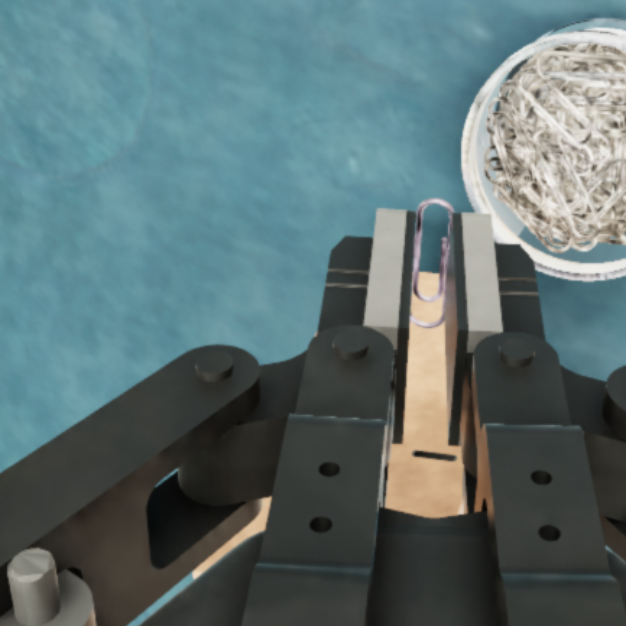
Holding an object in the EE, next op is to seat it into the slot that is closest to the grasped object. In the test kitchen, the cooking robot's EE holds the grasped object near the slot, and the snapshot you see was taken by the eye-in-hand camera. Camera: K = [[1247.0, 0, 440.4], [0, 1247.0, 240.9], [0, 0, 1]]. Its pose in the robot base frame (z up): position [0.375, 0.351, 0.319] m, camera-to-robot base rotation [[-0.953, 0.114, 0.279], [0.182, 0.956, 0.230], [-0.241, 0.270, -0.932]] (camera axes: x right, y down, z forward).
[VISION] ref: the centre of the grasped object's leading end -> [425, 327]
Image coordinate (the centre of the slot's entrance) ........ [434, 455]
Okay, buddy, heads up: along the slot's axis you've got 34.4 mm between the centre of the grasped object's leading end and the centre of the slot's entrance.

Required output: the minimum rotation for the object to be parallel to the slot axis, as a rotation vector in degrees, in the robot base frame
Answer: [3, 1, 6]

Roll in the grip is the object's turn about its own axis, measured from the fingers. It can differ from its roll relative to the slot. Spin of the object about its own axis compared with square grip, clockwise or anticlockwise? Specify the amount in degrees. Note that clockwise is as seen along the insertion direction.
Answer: Clockwise, 8°

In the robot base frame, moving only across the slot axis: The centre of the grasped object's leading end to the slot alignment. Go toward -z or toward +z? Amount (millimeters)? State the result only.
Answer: -z, 3 mm

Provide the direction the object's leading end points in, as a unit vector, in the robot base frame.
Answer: [0.32, 0.89, -0.34]

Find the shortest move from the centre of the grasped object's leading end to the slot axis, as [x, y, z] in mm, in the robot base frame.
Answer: [0.5, -1.0, -3.0]

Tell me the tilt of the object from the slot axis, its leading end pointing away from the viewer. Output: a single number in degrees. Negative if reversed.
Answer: 5

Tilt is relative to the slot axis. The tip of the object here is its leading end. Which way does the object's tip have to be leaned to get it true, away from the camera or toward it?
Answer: Toward

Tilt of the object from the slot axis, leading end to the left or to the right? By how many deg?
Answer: Left, 6°

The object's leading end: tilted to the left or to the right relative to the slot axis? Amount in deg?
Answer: Left, 6°
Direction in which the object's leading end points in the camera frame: [-0.06, 0.79, 0.61]
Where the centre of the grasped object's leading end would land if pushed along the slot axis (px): [434, 466]
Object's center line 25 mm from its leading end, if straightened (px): [418, 210]
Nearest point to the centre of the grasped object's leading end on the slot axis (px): [425, 317]
